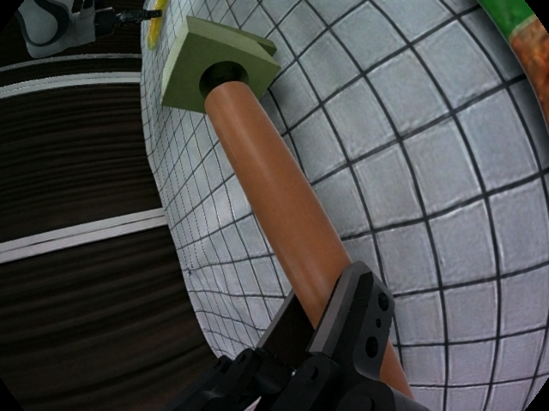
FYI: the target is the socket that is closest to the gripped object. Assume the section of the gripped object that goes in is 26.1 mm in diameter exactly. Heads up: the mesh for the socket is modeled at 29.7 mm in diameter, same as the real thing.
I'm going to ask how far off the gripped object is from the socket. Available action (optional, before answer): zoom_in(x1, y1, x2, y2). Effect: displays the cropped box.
zoom_in(80, 0, 350, 270)
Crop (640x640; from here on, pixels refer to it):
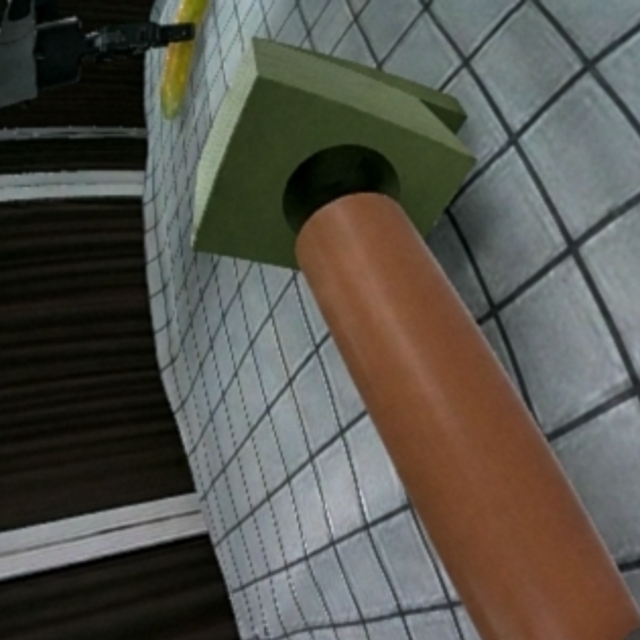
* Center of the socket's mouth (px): (342, 198)
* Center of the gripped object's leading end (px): (349, 235)
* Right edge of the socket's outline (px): (398, 177)
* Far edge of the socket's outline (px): (359, 242)
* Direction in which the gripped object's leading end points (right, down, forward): [-0.45, -0.87, 0.22]
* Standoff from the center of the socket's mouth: 17.5 mm
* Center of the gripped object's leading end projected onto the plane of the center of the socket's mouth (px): (336, 201)
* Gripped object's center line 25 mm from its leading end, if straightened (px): (375, 301)
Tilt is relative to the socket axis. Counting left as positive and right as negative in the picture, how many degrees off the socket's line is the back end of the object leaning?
-5°
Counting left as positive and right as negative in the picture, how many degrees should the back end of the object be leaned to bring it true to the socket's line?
5°
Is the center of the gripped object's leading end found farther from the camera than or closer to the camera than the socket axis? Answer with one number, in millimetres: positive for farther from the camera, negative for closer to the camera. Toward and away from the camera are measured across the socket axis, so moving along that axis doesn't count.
+0.3
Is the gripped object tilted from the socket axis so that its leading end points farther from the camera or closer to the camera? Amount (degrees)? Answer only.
14 degrees closer
